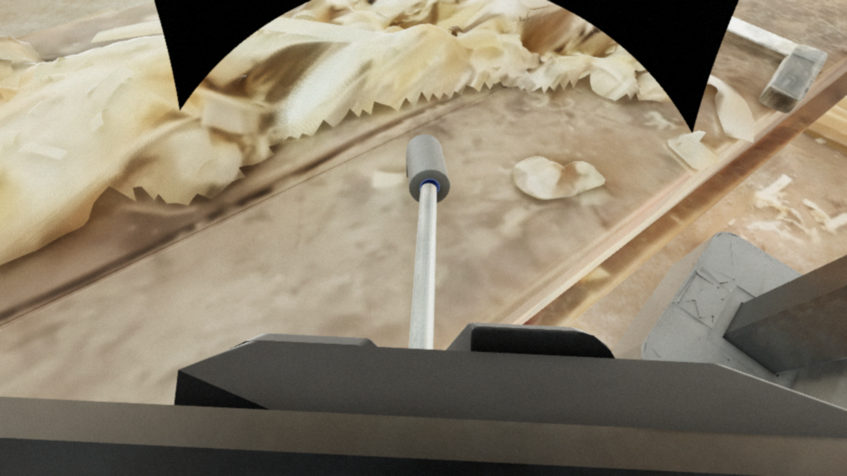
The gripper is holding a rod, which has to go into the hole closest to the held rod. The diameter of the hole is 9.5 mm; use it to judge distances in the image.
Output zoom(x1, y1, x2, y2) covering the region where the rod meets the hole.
zoom(380, 140, 480, 240)
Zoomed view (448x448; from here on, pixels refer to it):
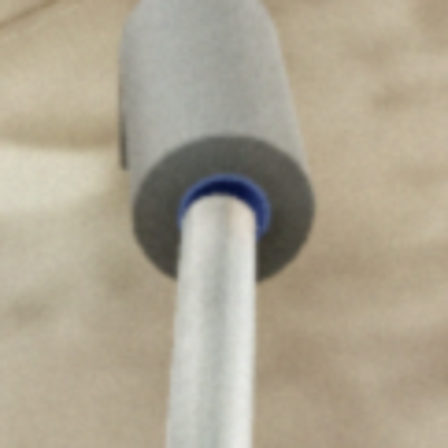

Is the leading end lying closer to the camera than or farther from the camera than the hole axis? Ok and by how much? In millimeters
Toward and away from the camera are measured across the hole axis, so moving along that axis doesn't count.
Closer, 0.5 mm

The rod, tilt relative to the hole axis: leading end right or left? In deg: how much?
Right, 7°

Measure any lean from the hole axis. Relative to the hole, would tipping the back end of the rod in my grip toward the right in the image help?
Yes

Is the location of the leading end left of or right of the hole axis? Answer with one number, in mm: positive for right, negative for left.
-0.6

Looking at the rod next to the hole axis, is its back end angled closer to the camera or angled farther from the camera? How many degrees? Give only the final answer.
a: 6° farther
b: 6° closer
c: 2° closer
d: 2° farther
d

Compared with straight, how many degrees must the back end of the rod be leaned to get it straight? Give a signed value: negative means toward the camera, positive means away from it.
-2°

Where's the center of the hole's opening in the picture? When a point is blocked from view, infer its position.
[224, 215]

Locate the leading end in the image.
[219, 221]

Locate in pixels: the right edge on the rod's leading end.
[256, 218]

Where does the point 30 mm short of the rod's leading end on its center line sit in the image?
[210, 394]

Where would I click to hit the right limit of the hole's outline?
[265, 209]

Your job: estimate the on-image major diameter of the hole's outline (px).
82 px

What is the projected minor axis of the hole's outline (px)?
71 px

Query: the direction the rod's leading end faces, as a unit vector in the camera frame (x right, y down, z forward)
[0.04, -0.68, 0.73]

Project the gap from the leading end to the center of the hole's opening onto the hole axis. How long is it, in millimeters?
1.7 mm

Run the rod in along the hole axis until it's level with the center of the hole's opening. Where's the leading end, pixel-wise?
[218, 213]

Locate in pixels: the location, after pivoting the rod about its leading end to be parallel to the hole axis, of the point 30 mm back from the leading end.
[243, 383]
